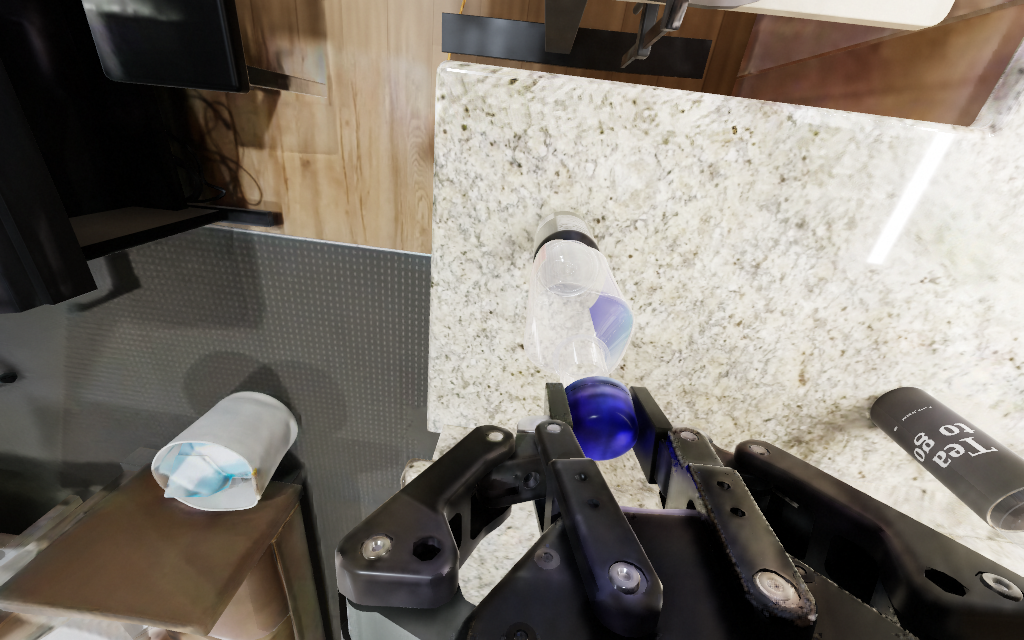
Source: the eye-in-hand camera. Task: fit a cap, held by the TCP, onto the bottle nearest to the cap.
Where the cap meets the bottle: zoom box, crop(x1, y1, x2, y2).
crop(470, 280, 670, 480)
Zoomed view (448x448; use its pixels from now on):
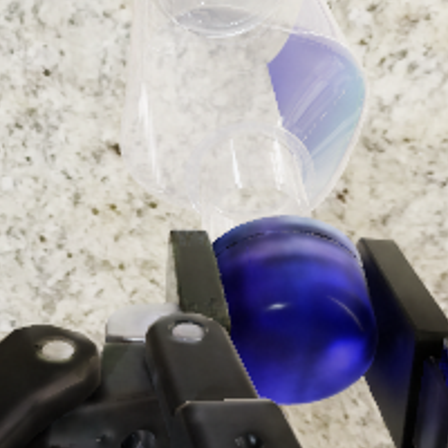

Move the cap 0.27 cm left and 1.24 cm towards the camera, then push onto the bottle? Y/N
No. That move goes the wrong way. Tilt the cap's rear end 9° towards the camera, pivoting on its leading end. Shift the cap 0.27 cm left and 1.24 cm away from the camera. Then push it straight on.

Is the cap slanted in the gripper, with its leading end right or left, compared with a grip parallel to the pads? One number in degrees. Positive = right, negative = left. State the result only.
0
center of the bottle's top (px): (256, 225)
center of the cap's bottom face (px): (278, 273)
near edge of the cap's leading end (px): (268, 215)
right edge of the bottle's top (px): (312, 217)
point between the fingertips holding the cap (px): (273, 280)
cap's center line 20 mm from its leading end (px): (294, 360)
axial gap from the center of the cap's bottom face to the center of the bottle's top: 3.41 cm
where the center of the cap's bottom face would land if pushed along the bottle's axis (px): (260, 178)
